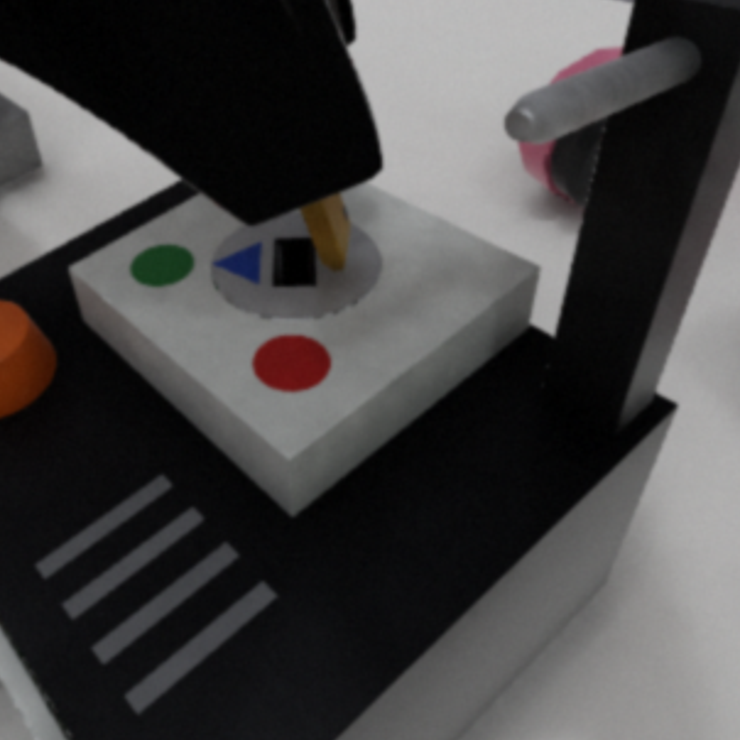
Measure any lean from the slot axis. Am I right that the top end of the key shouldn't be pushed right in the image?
No

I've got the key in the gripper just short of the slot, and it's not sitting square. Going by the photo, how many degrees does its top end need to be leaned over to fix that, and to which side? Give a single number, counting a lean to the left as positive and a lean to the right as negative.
-16°

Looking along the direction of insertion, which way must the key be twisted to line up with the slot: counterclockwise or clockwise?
counterclockwise

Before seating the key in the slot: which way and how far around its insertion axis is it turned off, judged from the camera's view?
clockwise 9°

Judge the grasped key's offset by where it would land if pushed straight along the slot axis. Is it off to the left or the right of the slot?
right

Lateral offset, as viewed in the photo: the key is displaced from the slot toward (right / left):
Right

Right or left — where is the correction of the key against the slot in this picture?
Left
